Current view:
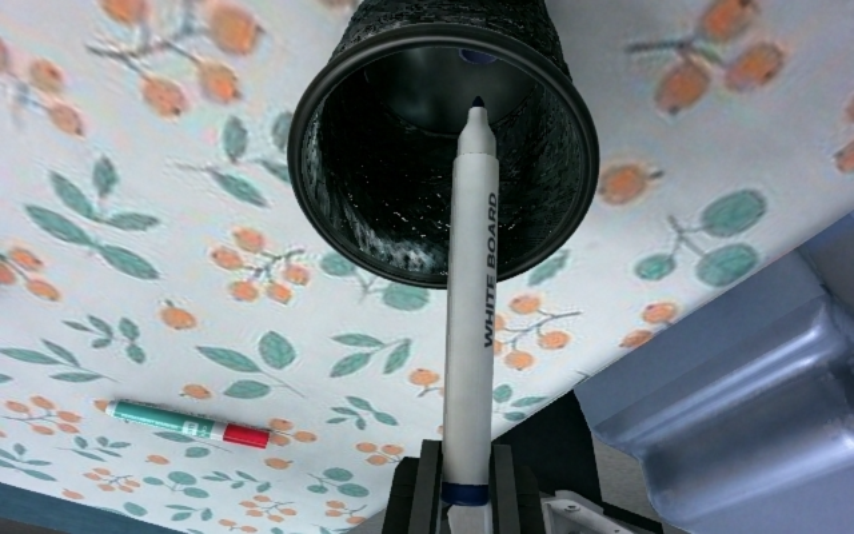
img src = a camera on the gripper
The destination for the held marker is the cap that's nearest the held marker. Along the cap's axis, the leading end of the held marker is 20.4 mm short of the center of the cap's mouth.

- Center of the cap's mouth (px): (480, 51)
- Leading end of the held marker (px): (478, 97)
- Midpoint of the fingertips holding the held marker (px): (464, 482)
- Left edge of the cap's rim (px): (461, 51)
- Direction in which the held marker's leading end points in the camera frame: [0.06, -0.96, 0.28]
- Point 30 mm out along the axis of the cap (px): (477, 125)
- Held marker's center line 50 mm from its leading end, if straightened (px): (473, 232)
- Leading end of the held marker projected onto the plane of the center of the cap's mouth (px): (480, 46)
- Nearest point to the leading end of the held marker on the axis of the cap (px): (478, 101)
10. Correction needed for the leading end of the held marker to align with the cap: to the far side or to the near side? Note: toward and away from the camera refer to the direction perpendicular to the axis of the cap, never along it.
Far side
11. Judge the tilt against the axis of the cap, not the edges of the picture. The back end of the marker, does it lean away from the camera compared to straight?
No
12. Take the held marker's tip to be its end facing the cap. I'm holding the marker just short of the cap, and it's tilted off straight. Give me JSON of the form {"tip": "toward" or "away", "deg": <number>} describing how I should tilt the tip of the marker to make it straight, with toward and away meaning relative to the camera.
{"tip": "toward", "deg": 3}
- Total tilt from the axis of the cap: 3°
